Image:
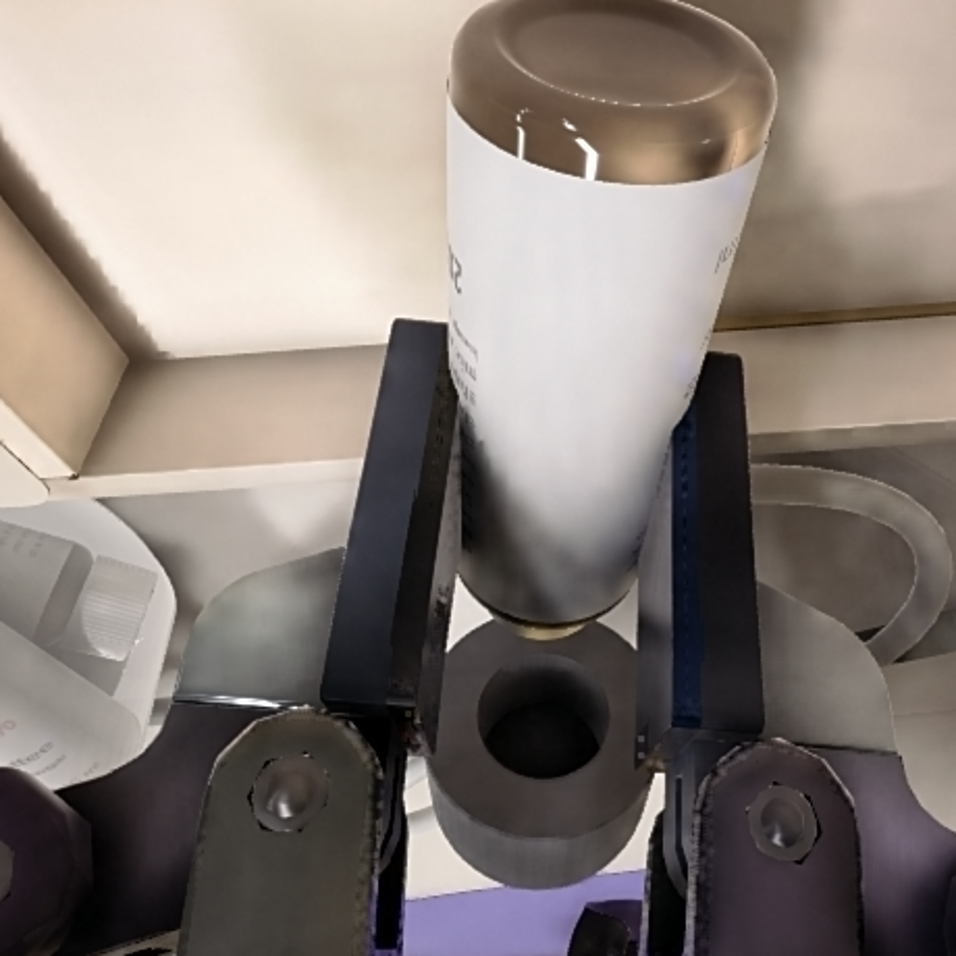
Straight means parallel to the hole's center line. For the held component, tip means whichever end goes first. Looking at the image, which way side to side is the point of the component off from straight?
Left
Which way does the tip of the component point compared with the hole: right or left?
Left
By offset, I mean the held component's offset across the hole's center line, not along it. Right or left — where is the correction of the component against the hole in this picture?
Right
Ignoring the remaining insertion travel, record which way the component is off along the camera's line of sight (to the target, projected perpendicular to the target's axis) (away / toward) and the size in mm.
Toward, 11 mm
